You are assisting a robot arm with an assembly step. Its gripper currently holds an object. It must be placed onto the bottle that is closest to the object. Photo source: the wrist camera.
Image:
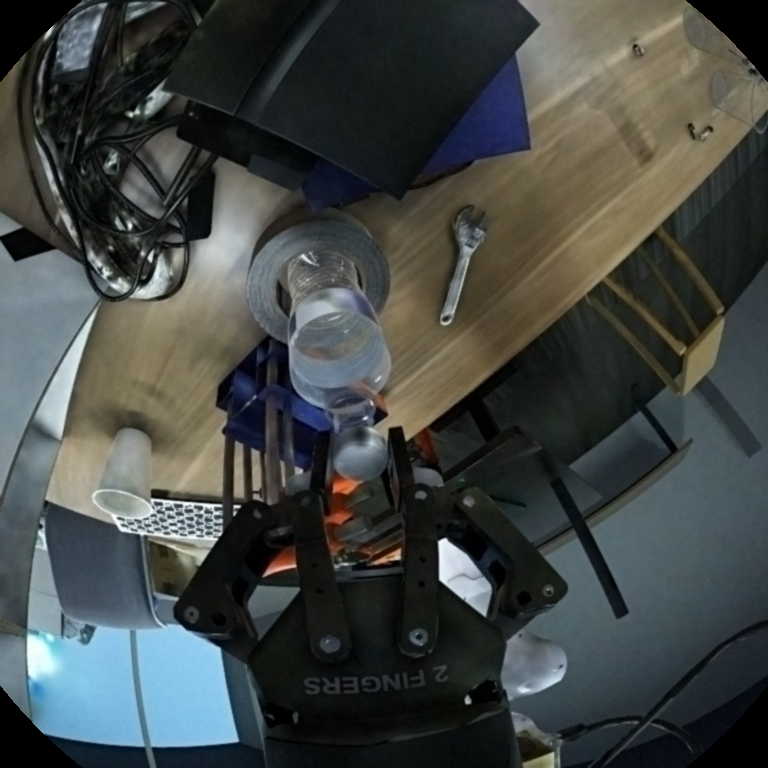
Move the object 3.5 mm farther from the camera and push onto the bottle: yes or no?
No. Tilt the object's tail end 8° right and 16° farther from the camera, pivoting on its leading end. Then make that move, and slide it straight on.
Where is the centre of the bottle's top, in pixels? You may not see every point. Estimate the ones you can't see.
x=355, y=427
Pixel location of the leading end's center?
x=359, y=447
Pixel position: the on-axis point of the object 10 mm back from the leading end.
x=360, y=461
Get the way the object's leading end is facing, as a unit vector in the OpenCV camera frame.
[-0.09, -0.51, 0.86]
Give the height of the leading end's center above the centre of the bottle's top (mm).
15.5 mm
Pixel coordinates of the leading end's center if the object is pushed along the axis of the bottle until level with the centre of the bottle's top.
x=353, y=423
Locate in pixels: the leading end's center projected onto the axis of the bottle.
x=361, y=450
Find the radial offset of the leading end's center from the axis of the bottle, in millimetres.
3.5 mm
